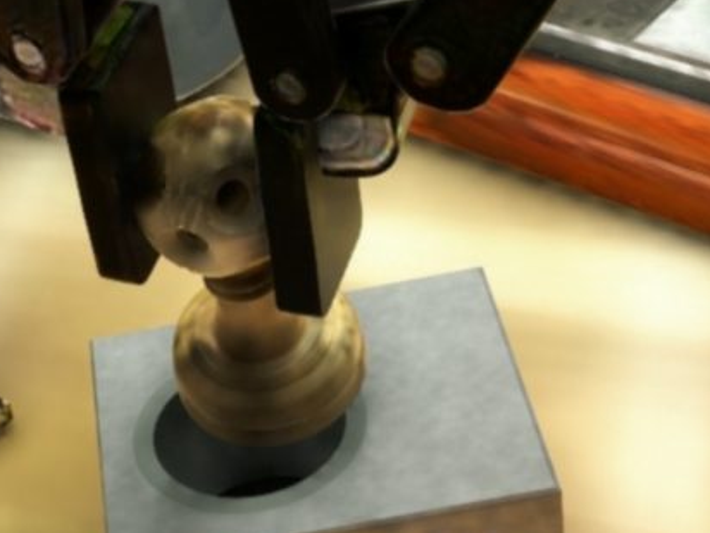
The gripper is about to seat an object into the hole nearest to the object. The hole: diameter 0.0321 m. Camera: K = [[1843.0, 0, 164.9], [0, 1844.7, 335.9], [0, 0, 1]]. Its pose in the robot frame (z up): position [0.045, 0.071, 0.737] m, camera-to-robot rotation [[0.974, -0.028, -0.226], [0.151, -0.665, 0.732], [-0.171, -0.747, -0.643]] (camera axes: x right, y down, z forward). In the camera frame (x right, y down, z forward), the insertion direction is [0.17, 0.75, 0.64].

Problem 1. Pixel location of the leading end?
[271, 366]
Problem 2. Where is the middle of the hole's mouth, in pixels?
[249, 426]
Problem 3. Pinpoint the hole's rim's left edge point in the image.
[153, 444]
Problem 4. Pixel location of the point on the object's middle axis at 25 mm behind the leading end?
[246, 273]
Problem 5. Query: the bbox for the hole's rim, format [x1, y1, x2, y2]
[153, 360, 345, 497]
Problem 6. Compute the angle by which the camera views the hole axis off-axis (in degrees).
47
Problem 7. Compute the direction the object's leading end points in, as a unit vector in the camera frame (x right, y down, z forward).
[0.20, 0.58, 0.79]
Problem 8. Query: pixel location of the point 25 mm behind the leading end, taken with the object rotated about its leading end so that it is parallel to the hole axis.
[250, 247]
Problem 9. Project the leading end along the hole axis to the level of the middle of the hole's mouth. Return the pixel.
[278, 404]
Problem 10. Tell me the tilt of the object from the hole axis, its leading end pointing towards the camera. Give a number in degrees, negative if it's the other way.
-12
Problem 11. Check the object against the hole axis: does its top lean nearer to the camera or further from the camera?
nearer
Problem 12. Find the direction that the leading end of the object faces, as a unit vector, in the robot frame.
[0.00, 0.22, -0.98]
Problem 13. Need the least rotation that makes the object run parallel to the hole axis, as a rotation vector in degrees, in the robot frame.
[-13, 0, 0]
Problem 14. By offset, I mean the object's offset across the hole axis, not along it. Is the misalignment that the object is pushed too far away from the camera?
Yes
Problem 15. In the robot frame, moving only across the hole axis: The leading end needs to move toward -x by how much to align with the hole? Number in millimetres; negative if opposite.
+4.4
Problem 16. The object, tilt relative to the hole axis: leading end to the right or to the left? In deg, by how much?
3 degrees right
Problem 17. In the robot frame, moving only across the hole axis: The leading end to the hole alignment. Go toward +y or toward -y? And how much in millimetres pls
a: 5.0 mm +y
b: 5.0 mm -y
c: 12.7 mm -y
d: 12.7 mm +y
b
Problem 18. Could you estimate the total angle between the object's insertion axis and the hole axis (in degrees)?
13
